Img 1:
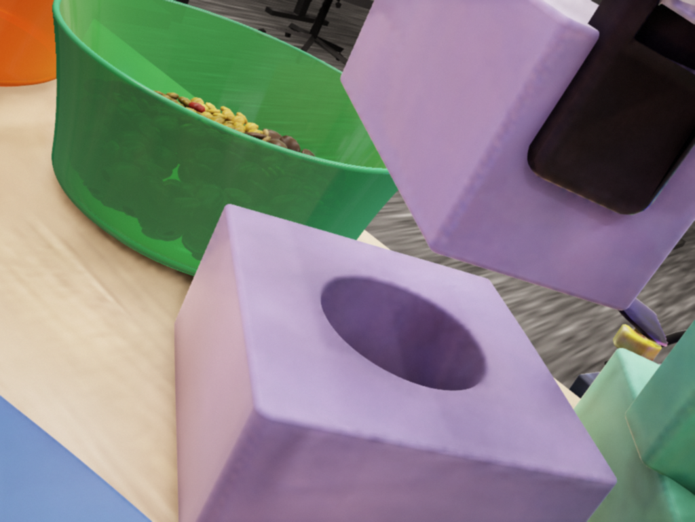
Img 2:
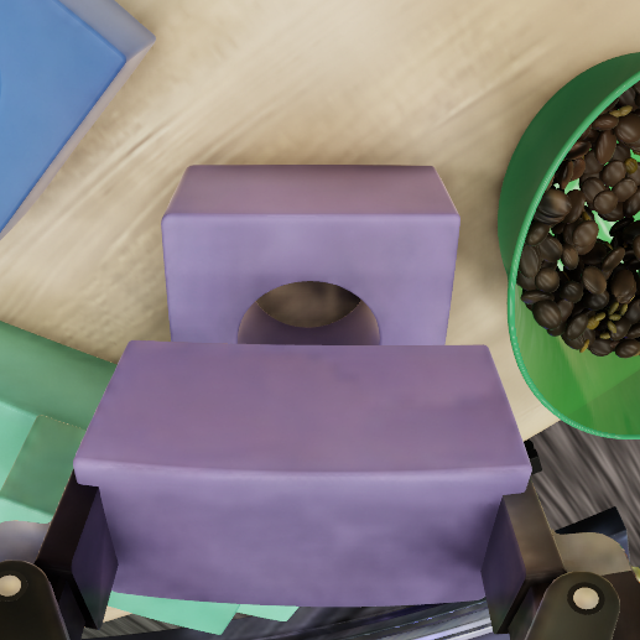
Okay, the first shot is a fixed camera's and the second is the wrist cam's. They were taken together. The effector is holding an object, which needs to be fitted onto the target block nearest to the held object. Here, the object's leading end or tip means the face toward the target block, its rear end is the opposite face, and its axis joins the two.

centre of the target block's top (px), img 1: (404, 327)
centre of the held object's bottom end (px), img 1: (460, 179)
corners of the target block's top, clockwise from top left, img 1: (225, 198), (491, 278), (625, 487), (255, 412)
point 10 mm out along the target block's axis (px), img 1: (424, 290)
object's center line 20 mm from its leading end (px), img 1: (510, 86)
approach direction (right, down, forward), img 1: [-0.40, 0.82, 0.41]
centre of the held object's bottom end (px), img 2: (305, 414)
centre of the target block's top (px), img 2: (308, 344)
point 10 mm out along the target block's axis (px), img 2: (308, 366)
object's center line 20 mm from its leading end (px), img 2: (303, 478)
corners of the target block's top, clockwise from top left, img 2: (157, 213), (463, 215), (430, 446), (180, 443)
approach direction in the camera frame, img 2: [0.06, -0.38, 0.92]
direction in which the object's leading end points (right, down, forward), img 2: [0.07, -0.38, 0.92]
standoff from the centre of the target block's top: 36.0 mm
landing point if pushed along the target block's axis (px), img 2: (305, 328)
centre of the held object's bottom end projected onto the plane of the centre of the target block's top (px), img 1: (383, 324)
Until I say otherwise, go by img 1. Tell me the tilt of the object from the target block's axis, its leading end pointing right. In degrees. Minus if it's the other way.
-1
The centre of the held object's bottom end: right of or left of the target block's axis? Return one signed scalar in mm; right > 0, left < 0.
-4.3
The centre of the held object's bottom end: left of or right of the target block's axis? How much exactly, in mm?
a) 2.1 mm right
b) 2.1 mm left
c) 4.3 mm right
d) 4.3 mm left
d
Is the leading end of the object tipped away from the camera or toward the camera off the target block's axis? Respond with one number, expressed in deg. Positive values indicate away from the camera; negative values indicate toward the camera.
+1
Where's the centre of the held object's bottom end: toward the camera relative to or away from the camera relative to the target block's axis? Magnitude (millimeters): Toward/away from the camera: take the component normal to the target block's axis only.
3.4 mm toward
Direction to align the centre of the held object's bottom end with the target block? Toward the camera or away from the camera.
away
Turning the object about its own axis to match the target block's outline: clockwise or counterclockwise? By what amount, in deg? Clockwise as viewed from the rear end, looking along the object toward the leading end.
0°
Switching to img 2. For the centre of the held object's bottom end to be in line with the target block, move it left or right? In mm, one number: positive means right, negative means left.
+0.8
